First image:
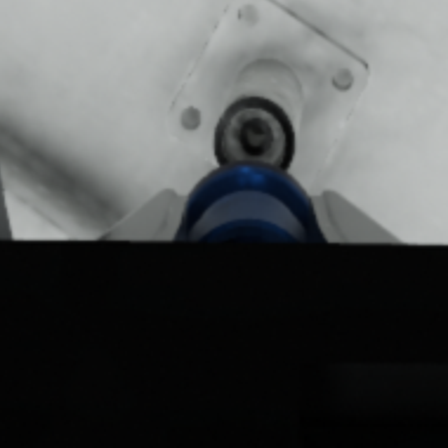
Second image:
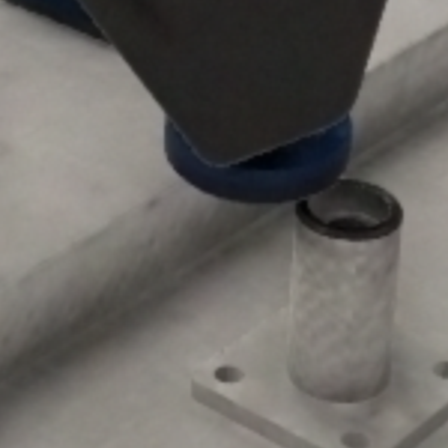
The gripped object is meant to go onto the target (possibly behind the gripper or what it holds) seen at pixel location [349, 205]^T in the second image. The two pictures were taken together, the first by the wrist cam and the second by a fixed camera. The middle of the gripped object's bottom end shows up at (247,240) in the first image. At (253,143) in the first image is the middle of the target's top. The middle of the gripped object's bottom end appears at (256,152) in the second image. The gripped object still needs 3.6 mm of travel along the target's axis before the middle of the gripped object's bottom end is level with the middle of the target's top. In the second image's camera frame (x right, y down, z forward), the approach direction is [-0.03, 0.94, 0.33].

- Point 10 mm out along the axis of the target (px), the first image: (244,178)
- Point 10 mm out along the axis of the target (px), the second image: (357,90)
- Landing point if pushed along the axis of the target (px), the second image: (254,192)
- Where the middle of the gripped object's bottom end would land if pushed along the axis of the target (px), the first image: (250,226)

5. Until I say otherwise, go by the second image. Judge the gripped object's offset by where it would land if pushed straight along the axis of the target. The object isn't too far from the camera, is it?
Yes, it is.

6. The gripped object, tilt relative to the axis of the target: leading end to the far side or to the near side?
Far side

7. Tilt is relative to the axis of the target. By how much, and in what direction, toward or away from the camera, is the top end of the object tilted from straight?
5° toward the camera

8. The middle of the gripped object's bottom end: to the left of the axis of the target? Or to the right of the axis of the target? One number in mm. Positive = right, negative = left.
-7.4

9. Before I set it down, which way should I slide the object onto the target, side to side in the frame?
Right
